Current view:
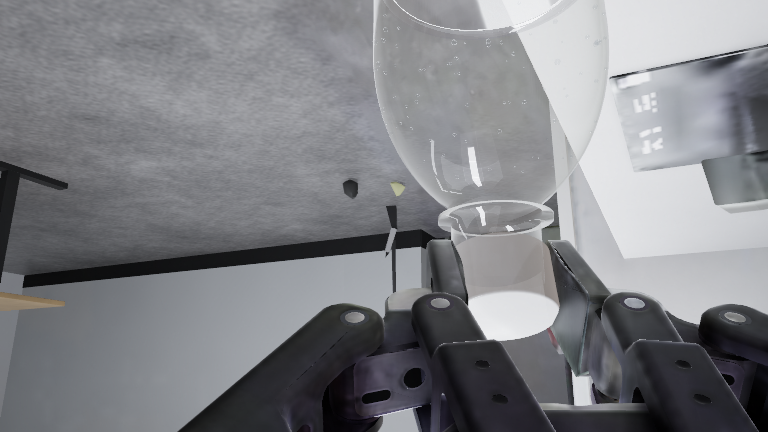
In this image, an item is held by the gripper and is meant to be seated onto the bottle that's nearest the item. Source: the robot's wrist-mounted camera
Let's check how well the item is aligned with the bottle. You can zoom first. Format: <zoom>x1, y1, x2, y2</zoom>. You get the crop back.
<zoom>380, 100, 610, 330</zoom>
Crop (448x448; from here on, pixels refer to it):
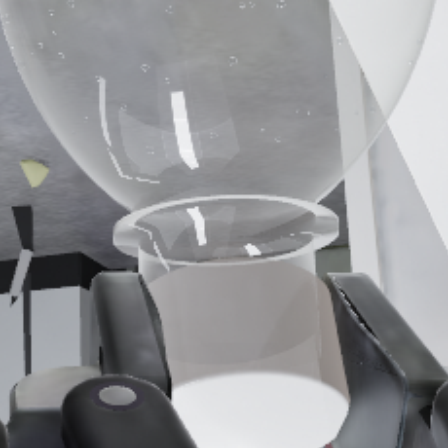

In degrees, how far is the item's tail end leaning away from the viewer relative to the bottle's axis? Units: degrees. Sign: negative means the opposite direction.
-19

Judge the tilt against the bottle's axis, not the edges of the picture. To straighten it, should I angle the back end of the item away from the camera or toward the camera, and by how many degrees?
Away from the camera, 19 degrees

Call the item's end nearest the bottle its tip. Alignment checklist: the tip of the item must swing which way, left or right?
right

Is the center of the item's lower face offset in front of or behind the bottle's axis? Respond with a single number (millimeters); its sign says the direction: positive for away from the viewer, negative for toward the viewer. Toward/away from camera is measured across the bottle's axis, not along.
-0.5

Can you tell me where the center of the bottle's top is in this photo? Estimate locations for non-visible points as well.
[224, 241]

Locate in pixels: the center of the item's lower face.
[228, 314]

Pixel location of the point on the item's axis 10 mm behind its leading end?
[235, 375]

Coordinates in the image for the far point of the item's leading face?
[232, 363]

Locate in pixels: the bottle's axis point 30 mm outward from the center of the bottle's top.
[234, 445]

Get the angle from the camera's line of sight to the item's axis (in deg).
59

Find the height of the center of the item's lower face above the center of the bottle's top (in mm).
11.2

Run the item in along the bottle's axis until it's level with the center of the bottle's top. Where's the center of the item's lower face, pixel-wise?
[224, 240]
